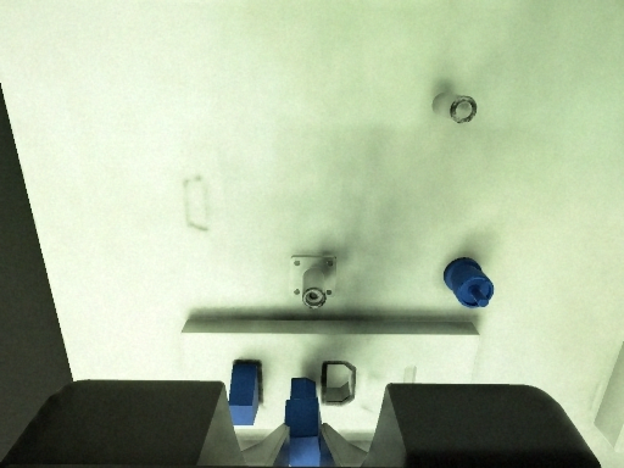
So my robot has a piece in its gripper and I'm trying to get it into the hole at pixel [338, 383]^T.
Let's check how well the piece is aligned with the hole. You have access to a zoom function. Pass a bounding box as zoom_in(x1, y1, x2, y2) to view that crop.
zoom_in(240, 298, 410, 468)
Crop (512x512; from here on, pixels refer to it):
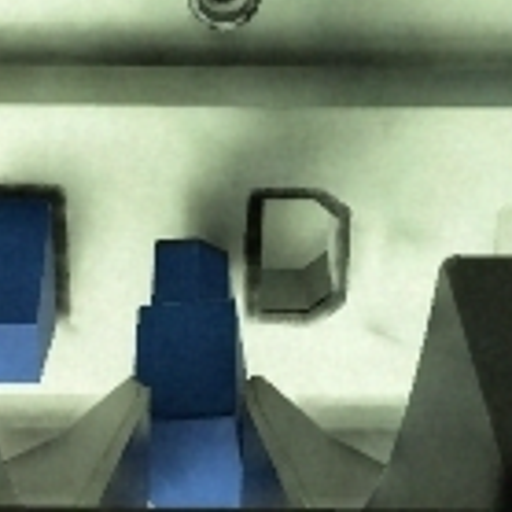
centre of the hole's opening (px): [298, 257]
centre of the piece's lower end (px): [198, 284]
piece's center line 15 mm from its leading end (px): [196, 389]
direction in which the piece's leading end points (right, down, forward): [0.00, -0.52, 0.85]
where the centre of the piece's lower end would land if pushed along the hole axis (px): [198, 258]
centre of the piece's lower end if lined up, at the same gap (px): [301, 283]
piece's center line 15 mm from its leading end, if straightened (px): [198, 375]

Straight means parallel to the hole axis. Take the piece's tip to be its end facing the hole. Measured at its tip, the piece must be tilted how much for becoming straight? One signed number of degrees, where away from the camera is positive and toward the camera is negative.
+10°
